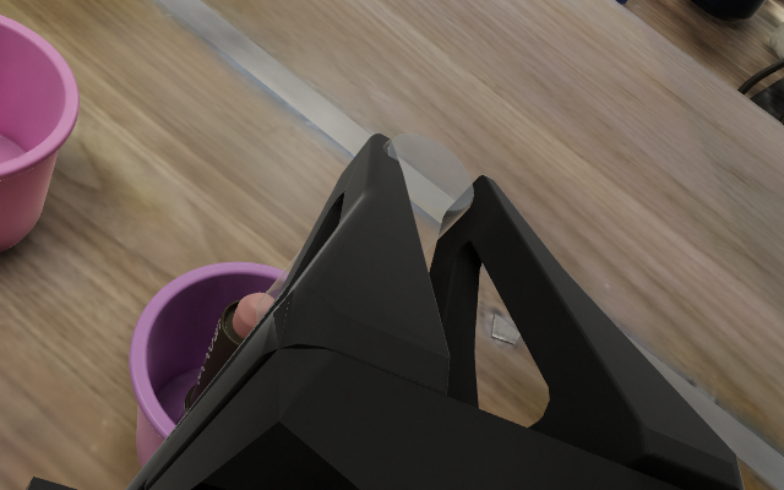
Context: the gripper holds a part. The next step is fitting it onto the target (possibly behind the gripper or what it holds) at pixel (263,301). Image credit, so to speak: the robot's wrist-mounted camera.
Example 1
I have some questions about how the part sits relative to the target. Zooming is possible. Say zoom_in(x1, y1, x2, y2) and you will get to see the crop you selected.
zoom_in(240, 240, 370, 370)
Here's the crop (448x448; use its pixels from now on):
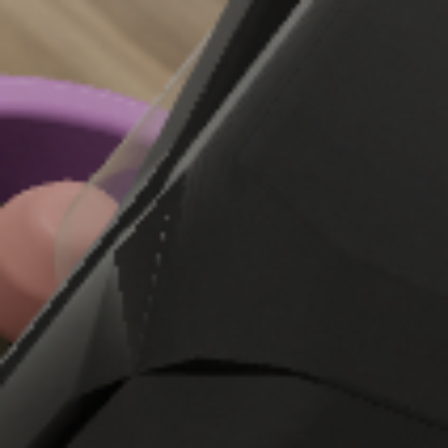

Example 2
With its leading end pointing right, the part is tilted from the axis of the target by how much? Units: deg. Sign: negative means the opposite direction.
-9

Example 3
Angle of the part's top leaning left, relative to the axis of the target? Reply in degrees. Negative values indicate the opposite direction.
-9

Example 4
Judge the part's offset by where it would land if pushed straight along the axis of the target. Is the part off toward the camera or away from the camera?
toward the camera

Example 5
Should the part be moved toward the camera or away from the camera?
away from the camera

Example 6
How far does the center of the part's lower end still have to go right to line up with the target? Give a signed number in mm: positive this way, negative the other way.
-9
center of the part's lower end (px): (193, 287)
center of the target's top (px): (80, 212)
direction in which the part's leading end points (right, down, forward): [-0.51, 0.54, 0.67]
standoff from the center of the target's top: 2 mm
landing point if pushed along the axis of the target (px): (186, 301)
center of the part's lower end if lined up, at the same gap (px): (86, 198)
